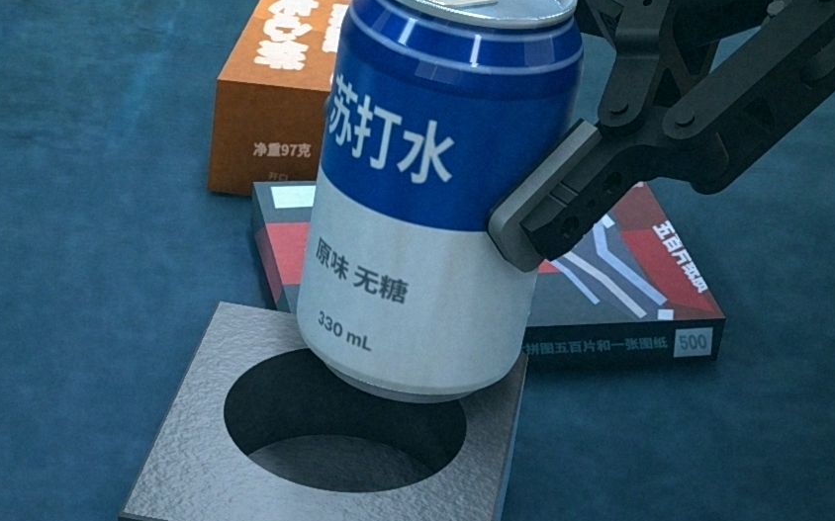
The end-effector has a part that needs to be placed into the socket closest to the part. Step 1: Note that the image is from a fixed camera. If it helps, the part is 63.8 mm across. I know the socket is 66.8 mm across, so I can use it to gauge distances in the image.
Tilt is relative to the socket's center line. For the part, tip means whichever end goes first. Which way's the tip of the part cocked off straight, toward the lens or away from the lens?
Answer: Toward
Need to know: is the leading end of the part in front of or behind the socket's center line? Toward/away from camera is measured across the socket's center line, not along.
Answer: behind
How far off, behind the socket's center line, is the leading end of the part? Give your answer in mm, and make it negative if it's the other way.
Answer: 23.5
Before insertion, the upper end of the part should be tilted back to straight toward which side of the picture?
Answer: Left
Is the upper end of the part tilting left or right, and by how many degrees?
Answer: Right, 4 degrees
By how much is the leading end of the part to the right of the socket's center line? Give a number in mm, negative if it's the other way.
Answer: 14.2
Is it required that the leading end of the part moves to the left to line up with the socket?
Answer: yes
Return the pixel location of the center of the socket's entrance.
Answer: [345, 415]
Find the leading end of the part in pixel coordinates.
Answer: [403, 357]
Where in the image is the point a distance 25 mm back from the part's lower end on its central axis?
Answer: [417, 280]
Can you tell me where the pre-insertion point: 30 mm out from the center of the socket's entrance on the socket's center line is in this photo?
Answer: [354, 325]
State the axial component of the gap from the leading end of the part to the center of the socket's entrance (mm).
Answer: 5.1
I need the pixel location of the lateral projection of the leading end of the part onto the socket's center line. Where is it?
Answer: [347, 400]
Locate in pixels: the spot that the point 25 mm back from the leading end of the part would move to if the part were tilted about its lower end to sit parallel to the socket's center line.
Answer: [411, 283]
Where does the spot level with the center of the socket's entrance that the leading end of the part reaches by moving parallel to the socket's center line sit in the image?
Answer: [401, 372]
